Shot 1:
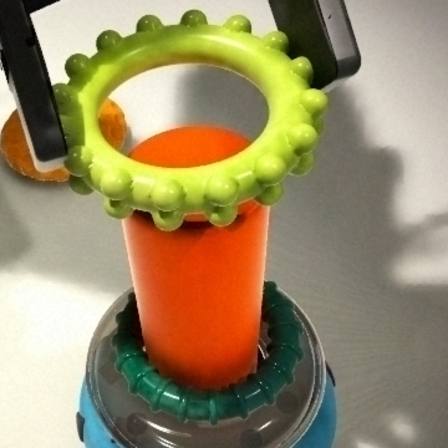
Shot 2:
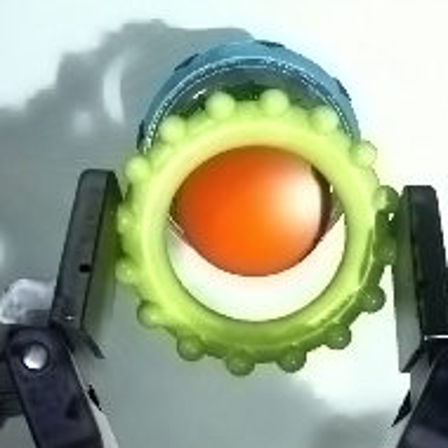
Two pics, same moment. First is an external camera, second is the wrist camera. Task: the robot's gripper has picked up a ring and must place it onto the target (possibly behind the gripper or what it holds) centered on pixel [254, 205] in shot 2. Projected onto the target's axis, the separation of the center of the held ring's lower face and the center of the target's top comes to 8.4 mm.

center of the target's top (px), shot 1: [192, 169]
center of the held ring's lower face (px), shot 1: [182, 133]
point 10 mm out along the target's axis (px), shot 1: [190, 139]
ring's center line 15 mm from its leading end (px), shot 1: [181, 87]
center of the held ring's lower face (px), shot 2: [255, 230]
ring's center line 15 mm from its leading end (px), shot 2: [256, 240]
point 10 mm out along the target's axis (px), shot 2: [255, 212]
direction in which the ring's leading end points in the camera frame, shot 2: [0.00, 0.08, 1.00]
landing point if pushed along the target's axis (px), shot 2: [254, 223]
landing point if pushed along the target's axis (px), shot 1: [184, 158]
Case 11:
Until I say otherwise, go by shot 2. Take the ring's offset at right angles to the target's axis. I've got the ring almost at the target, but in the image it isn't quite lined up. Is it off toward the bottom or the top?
bottom
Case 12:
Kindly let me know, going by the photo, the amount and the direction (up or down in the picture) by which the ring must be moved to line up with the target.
Up, 4.8 mm
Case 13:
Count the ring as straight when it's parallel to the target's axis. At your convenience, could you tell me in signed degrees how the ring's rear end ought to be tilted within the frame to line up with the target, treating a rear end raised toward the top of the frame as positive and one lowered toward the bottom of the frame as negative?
-5°
